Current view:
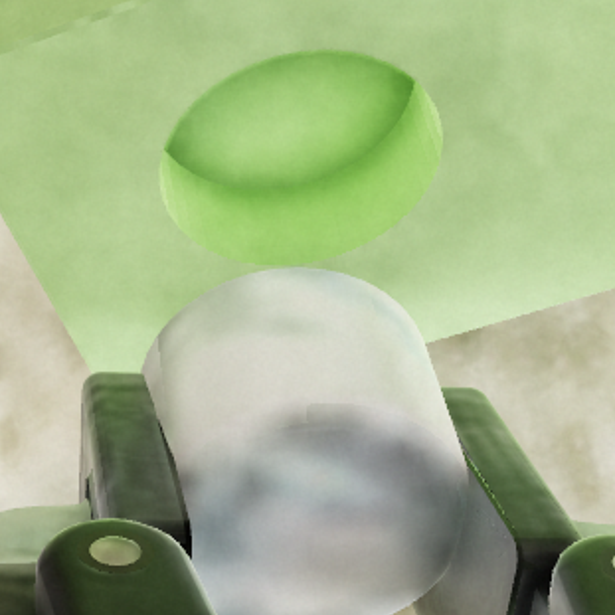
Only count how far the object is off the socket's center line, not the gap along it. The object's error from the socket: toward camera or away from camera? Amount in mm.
Away from camera, 4.5 mm.

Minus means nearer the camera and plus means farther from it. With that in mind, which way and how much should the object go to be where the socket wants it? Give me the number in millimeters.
-4.5 mm

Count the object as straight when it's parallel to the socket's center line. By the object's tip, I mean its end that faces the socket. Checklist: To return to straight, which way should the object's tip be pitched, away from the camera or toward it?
The tip should be pitched 12° toward the camera.

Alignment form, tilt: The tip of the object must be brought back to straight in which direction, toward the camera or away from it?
The tip must be brought back 12° toward the camera.

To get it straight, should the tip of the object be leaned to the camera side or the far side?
Lean it 12° to the camera side.

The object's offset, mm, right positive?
-7.4 mm
